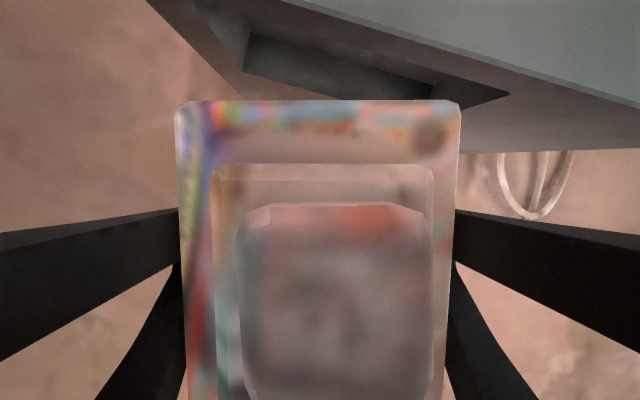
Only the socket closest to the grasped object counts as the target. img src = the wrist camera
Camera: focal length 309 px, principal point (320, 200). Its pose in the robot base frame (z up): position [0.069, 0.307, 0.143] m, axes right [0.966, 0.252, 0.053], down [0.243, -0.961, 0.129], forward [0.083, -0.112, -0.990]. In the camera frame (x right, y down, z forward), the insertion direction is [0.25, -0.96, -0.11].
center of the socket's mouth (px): (343, 79)
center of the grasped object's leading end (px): (316, 115)
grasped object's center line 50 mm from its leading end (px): (320, 307)
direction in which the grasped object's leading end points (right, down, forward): [-0.02, -0.99, -0.12]
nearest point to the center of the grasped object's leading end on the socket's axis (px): (333, 116)
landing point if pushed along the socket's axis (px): (325, 79)

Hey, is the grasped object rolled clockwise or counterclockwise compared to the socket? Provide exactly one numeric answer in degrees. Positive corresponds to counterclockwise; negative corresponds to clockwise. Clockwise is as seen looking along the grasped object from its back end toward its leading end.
1

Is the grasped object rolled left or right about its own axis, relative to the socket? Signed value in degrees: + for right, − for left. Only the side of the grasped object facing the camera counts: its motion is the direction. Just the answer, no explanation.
-1

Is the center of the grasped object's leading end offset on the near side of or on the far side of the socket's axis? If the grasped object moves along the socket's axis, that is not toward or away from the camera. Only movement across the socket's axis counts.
far side

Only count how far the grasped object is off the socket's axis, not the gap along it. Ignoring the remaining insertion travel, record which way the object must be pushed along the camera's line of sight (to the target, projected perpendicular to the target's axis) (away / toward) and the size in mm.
Toward, 4.1 mm

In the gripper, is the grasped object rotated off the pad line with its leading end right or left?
left

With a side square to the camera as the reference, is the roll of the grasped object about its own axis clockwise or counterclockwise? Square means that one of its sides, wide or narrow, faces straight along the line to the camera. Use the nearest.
clockwise

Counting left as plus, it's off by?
4.0 mm

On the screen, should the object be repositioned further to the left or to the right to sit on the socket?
It should be repositioned further to the right.

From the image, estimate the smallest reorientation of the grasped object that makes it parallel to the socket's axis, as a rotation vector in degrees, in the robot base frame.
[1, 0, -16]

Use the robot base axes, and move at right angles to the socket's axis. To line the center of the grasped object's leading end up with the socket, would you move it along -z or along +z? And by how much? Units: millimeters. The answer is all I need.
+z, 4.2 mm

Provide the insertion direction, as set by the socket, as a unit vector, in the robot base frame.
[0.00, 1.00, 0.00]

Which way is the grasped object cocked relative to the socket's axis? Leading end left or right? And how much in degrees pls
left, 16 deg
